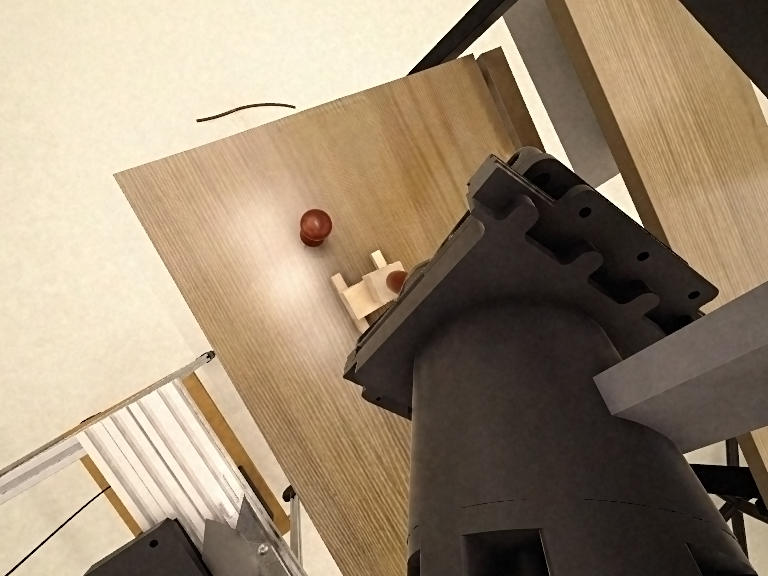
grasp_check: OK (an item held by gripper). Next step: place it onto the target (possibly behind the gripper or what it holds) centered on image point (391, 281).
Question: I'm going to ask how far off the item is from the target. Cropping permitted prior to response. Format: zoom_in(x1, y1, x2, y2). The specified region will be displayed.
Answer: zoom_in(350, 230, 450, 330)
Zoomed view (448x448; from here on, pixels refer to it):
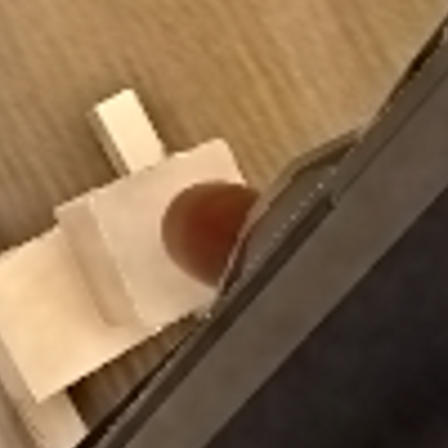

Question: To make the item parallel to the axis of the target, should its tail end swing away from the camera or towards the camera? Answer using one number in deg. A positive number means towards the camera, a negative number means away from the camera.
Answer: -5

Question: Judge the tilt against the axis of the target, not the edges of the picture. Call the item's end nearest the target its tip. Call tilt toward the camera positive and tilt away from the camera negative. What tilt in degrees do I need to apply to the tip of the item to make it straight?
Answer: +5°

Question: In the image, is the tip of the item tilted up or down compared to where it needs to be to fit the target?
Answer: up

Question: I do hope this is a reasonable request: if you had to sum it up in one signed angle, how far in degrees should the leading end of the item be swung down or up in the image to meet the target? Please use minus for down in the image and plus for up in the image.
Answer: -8°

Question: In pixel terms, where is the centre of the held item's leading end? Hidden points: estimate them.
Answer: x=203, y=228

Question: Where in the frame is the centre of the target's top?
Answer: x=187, y=232

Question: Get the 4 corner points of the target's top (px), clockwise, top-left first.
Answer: x=86, y=196, x=227, y=134, x=283, y=267, x=146, y=332

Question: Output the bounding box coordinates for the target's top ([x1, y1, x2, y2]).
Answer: [86, 134, 283, 332]

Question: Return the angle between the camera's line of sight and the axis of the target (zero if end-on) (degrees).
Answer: 18°

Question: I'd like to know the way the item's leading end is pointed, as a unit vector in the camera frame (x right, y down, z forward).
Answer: [-0.22, -0.11, 0.97]

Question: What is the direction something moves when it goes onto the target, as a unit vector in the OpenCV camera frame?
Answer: [-0.28, 0.04, 0.96]

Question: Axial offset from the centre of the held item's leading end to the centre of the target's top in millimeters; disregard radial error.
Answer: Hard to tell from this far: roughly 0 to 22 mm. A closer look would settle it.

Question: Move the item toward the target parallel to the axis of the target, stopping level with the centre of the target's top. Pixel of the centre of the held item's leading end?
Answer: x=188, y=231

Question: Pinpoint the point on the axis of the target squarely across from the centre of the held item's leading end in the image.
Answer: x=201, y=229

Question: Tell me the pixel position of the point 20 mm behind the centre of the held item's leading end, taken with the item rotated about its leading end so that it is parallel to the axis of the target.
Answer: x=240, y=220
